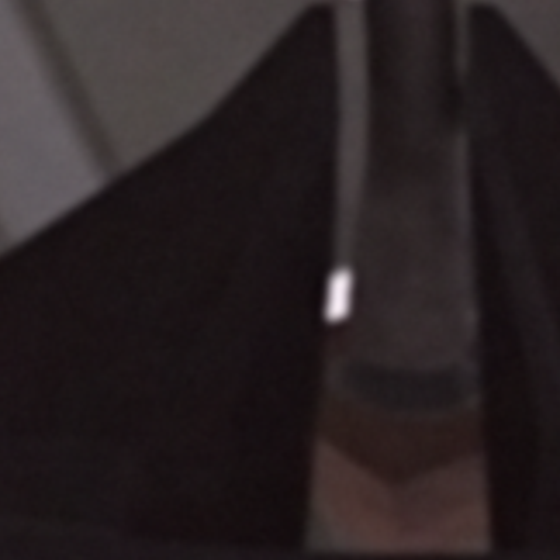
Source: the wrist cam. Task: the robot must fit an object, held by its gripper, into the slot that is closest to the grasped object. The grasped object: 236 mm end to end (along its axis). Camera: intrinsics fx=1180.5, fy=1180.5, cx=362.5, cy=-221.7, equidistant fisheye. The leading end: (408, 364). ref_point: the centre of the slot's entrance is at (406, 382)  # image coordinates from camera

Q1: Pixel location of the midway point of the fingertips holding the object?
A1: (402, 51)
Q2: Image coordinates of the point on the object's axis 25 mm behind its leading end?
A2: (404, 268)
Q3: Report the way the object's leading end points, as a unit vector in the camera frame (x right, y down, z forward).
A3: [0.05, 0.86, 0.51]
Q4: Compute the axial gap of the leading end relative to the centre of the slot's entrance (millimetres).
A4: 13
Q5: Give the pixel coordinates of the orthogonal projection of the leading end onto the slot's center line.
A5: (403, 347)
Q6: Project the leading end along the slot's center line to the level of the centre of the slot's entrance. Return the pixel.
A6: (411, 398)
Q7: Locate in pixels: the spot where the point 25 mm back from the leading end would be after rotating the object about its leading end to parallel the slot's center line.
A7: (401, 282)
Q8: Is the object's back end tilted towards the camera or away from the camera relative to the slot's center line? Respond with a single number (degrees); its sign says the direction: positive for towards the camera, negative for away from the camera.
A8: -5
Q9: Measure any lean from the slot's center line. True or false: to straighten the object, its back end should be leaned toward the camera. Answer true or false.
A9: true
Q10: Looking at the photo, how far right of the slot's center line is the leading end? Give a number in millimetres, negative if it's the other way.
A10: +1
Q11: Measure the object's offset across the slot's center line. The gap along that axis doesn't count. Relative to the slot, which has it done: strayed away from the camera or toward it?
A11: toward
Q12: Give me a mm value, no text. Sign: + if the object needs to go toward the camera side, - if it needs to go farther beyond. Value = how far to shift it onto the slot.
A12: -3
